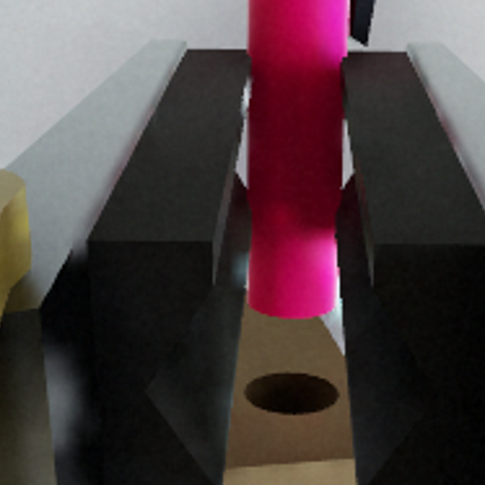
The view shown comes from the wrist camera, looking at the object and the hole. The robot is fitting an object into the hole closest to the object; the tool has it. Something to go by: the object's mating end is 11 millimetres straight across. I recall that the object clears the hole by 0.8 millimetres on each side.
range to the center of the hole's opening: 14.7 cm
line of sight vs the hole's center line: 64°
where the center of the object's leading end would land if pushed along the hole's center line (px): [288, 407]
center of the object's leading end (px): [292, 302]
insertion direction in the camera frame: [-0.03, 0.88, 0.47]
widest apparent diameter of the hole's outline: 94 px
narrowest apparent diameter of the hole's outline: 42 px
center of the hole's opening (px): [291, 392]
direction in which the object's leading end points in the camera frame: [-0.01, 0.89, 0.46]
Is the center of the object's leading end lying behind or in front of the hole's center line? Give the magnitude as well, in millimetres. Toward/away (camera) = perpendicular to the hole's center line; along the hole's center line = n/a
in front, 4 mm
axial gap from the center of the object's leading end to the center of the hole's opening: 15 mm
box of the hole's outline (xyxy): [244, 372, 338, 414]
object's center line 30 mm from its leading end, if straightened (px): [301, 46]
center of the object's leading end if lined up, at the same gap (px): [295, 289]
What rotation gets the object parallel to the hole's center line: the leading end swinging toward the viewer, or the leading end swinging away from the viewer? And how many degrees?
away, 1°
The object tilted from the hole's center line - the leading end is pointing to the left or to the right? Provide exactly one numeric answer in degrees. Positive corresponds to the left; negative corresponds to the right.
-1
